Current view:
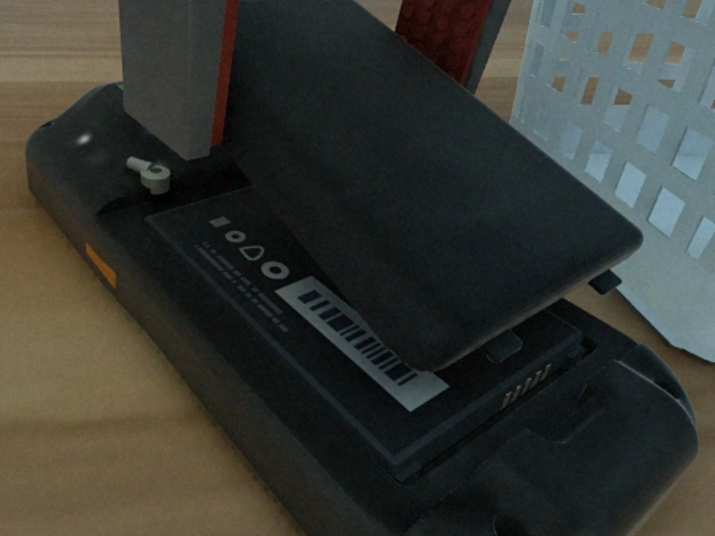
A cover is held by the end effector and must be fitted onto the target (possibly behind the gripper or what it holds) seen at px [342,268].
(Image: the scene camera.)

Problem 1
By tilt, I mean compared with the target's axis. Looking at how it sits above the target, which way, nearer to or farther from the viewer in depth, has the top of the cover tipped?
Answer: Toward the viewer
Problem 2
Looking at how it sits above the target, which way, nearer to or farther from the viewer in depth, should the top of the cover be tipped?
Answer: Away from the viewer
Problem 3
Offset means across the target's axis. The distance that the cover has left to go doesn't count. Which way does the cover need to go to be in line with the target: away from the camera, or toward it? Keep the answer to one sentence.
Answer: It needs to go toward the camera.
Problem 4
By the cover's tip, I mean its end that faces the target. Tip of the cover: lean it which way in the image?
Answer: Right
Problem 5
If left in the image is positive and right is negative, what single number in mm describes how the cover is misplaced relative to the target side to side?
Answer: -1 mm
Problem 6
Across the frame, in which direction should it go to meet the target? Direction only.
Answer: left
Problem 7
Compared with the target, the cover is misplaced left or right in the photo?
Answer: Right
